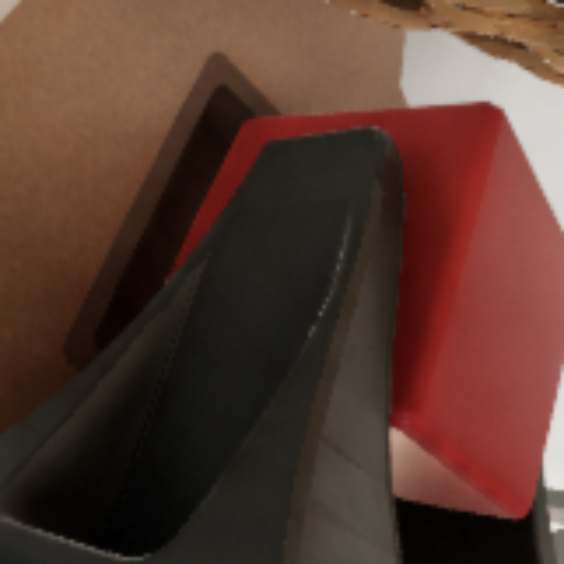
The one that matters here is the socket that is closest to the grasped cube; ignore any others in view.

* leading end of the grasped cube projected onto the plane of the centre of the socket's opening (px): [248, 302]
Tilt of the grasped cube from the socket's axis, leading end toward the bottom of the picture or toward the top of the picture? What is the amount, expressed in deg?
down, 1.2°
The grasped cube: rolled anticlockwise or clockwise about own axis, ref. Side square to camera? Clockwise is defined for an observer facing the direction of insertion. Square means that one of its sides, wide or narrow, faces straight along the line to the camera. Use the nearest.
clockwise
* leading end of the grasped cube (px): [264, 304]
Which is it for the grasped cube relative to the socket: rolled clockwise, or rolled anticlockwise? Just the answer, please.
clockwise
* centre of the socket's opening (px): [251, 276]
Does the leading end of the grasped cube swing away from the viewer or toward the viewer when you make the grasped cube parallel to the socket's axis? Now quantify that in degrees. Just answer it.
away, 4.1°
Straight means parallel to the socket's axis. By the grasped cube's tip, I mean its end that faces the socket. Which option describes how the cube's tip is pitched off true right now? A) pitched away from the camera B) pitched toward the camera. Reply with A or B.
B
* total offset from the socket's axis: 4.9 mm
